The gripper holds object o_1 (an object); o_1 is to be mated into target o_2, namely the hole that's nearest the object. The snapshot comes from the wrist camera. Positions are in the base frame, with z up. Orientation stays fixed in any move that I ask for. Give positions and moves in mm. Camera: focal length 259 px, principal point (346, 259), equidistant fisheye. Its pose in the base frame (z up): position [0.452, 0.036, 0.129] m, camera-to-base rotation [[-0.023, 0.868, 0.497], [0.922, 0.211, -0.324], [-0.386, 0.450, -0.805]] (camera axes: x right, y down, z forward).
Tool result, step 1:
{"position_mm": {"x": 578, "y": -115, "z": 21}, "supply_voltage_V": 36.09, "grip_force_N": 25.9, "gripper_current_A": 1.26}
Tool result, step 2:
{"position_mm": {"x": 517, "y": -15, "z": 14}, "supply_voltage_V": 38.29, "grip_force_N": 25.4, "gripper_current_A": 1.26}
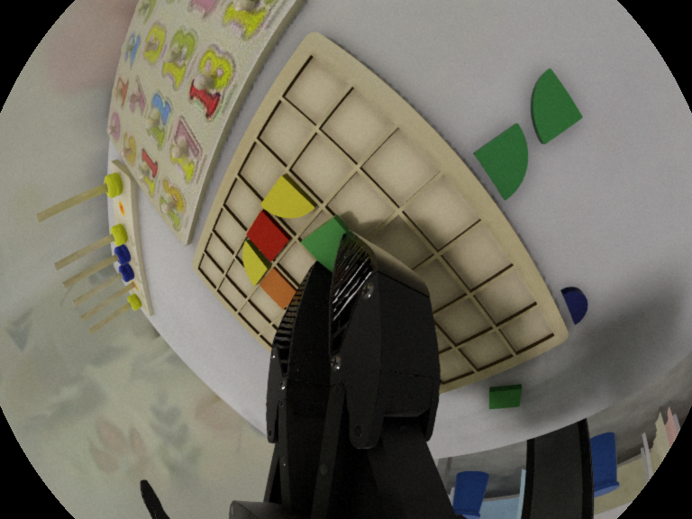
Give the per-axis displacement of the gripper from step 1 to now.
{"x": -61, "y": 100, "z": -7}
